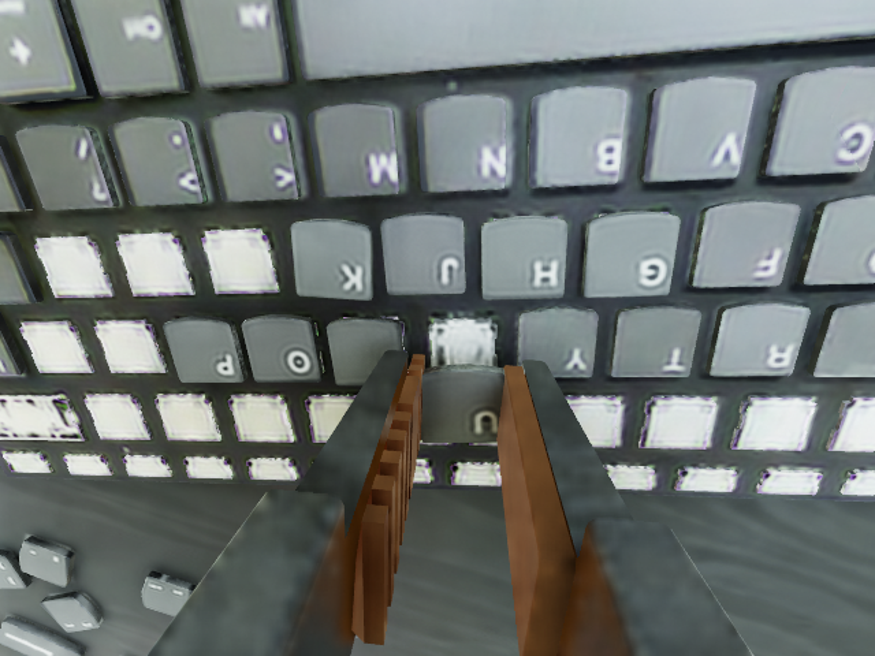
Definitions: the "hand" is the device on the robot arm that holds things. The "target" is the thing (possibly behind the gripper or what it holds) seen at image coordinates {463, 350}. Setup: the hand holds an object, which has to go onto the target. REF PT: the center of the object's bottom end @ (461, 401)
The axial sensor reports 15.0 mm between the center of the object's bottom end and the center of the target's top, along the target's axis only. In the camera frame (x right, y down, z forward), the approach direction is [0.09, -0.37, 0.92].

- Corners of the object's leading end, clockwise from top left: (414, 365), (505, 362), (505, 435), (422, 436)
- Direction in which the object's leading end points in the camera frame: [0.07, -0.43, 0.90]
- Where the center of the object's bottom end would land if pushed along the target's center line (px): (464, 363)
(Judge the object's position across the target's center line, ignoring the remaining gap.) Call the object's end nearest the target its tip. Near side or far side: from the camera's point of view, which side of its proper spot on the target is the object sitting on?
Far side
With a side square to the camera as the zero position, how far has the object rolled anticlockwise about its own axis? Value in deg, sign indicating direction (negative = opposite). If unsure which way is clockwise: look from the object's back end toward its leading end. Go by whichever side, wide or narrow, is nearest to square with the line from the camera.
4
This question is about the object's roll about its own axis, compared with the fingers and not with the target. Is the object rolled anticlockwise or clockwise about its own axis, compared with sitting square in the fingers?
Anticlockwise
